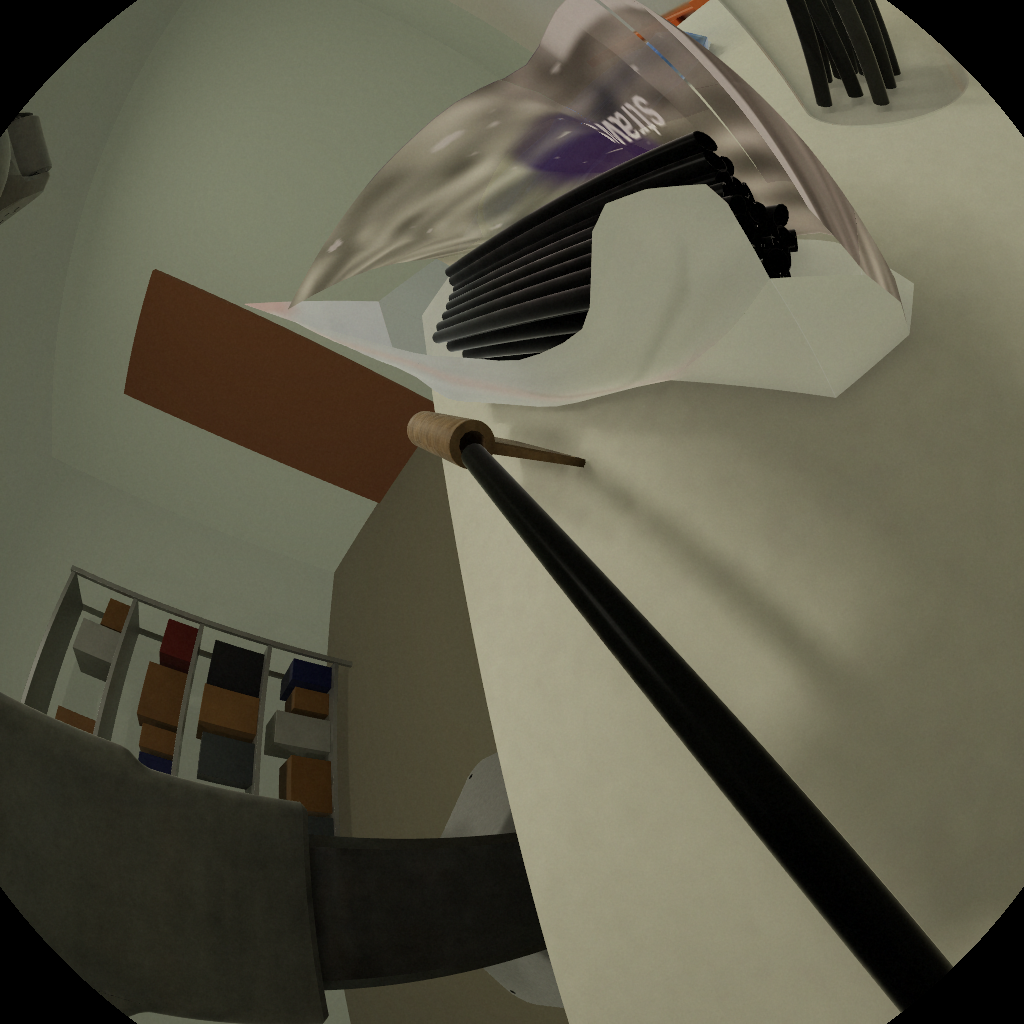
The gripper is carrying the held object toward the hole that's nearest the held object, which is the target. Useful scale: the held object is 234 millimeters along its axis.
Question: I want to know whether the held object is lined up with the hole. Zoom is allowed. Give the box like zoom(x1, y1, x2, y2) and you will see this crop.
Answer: zoom(410, 400, 520, 510)
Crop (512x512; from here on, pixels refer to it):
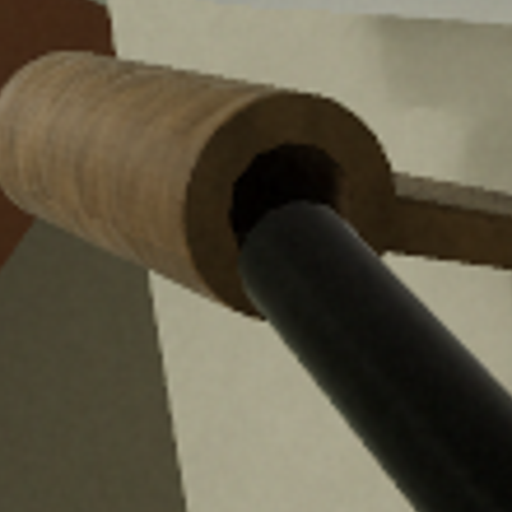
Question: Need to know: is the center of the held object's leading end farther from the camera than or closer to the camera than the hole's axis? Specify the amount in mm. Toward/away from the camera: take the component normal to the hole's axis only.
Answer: Closer, 1.8 mm
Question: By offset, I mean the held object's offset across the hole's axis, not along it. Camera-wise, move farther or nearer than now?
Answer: Farther
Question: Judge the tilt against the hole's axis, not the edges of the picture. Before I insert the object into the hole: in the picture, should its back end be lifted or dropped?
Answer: Lifted
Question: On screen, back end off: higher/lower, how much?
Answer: Lower, 13°
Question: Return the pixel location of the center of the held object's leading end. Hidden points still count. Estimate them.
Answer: (296, 258)
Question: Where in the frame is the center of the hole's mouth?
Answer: (292, 208)
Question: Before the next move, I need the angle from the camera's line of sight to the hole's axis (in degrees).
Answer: 24°
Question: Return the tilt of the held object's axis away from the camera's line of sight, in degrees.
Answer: 28°
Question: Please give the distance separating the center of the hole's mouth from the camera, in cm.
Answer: 15.3 cm
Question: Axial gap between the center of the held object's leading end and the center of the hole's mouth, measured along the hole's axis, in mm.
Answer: 8.0 mm
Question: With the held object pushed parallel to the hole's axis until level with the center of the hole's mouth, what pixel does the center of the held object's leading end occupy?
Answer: (256, 243)
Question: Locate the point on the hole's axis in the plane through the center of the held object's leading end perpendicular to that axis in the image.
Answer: (334, 222)
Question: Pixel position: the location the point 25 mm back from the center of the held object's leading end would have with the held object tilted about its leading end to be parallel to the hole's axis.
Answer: (455, 320)
